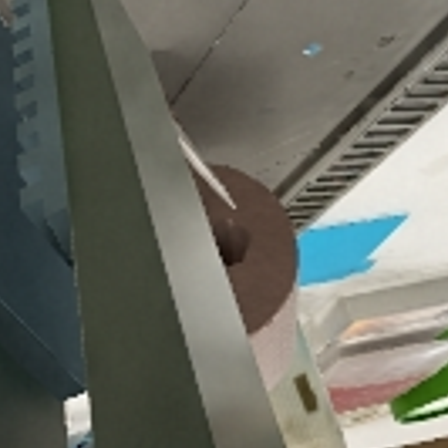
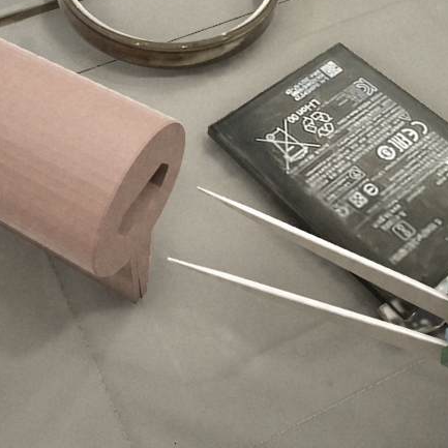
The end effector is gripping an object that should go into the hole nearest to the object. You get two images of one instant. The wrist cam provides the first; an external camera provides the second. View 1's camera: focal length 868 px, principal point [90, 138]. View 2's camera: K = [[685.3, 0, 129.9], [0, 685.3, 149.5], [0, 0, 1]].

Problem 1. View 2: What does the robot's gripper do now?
Swing the object's rear end 5.1 degrees down in the image and 10.5 degrees toward the camera, pivoting on its leading end. Then slide it straight in.
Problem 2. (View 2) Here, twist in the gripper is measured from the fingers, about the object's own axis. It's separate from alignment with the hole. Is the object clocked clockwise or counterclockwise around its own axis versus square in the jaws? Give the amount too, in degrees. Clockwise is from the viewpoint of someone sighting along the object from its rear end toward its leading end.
5.5 degrees counterclockwise
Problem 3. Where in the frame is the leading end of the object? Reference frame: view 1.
[189, 229]
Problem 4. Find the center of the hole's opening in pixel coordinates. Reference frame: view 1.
[195, 251]
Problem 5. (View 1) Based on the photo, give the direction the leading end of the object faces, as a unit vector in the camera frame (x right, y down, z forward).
[0.38, 0.50, 0.78]
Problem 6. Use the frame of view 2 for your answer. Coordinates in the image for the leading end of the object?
[182, 222]
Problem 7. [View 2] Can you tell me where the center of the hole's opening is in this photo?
[143, 200]
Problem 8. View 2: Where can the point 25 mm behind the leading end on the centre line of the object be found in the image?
[289, 266]
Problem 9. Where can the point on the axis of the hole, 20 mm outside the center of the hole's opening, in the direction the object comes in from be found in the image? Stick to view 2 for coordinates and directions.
[221, 240]
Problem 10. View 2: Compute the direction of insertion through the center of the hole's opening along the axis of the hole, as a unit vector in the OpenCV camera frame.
[-0.84, -0.42, 0.33]
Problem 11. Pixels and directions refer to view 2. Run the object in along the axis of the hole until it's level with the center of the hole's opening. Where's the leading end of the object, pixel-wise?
[143, 201]
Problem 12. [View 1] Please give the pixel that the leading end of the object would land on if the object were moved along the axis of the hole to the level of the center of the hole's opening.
[195, 249]
